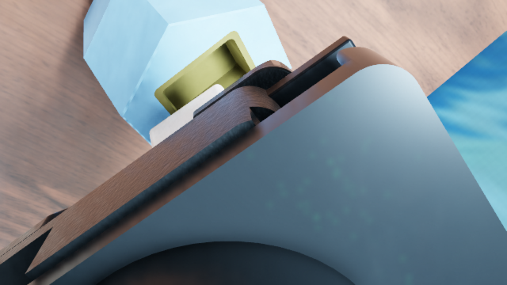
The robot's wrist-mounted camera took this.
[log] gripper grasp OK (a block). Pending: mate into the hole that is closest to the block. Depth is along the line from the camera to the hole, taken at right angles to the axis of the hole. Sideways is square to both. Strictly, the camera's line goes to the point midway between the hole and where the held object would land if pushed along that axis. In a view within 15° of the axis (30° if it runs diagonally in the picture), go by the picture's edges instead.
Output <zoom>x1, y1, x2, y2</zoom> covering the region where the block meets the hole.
<zoom>50, 0, 290, 240</zoom>
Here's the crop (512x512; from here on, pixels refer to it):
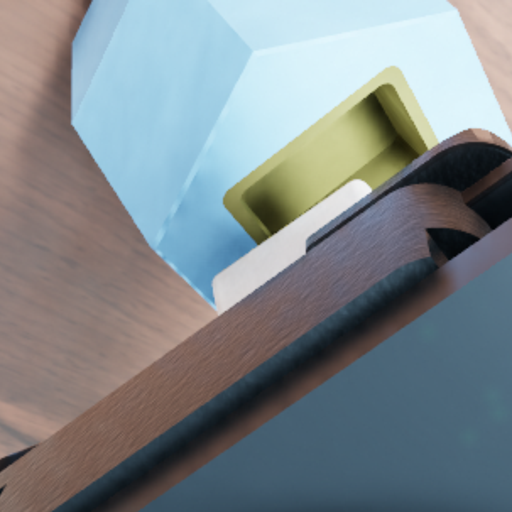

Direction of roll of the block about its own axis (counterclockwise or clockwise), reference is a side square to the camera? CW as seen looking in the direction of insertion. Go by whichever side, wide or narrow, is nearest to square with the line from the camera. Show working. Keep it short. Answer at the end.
Across its leading end, its midline runs from (262, 330) to (407, 231)
Square to the camera, that would run from (248, 310) to (419, 252)
So it's rolled about 20° counterclockwise
Answer: Counterclockwise

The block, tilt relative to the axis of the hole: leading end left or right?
Right

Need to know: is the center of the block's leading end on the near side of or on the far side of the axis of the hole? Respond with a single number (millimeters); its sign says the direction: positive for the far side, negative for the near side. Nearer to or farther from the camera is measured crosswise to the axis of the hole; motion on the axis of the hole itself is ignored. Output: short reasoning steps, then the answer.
Leading end at (334, 281), hole at (351, 193)
Gap along the axis ≈ 9.5 mm
Pushed straight in, it lands at (308, 248)
Its miss has a component of 15.7 px to the far side
Scale that way ≈ 3.93 px/mm
Offset = 15.7 / 3.93 = 4.0 mm
Answer: 4.0

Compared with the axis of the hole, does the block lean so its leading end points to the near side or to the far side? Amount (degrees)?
Far side, 13°

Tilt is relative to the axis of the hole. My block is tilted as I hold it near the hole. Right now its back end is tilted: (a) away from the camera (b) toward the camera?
b

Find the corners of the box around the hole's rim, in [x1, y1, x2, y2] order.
[235, 78, 450, 294]

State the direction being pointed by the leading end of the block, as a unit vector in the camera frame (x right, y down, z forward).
[-0.27, -0.61, 0.74]

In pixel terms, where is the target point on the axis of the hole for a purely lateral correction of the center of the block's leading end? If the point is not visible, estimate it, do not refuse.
(378, 224)

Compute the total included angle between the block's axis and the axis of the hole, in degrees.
17°
